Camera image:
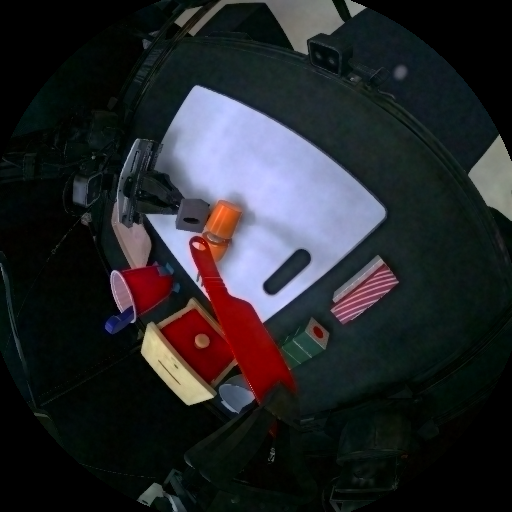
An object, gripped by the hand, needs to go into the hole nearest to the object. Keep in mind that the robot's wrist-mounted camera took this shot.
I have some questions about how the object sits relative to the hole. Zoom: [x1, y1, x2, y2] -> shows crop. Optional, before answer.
[130, 200, 230, 300]
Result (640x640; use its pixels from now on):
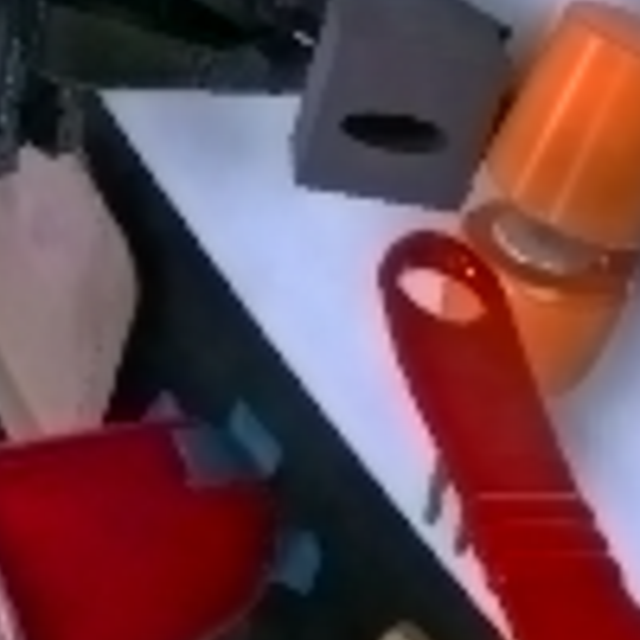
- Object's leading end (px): x=420, y=241
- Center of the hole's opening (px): x=395, y=132
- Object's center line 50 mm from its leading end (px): x=510, y=444
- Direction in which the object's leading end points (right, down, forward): [-0.48, -0.67, 0.57]
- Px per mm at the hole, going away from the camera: 4.2
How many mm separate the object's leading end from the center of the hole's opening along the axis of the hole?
Hard to tell from this far: about 31 to 58 mm. A closer look would settle it.
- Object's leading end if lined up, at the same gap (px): x=427, y=257
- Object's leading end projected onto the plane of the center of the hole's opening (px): x=389, y=119
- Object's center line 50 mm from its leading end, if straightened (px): x=471, y=428
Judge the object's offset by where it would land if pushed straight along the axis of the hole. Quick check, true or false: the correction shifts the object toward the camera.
False
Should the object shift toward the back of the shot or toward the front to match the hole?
Toward the back
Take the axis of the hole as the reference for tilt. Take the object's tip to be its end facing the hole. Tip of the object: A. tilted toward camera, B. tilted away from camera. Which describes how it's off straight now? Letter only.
A
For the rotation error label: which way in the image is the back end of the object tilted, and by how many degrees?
Right, 5°
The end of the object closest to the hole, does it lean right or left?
It leans left.
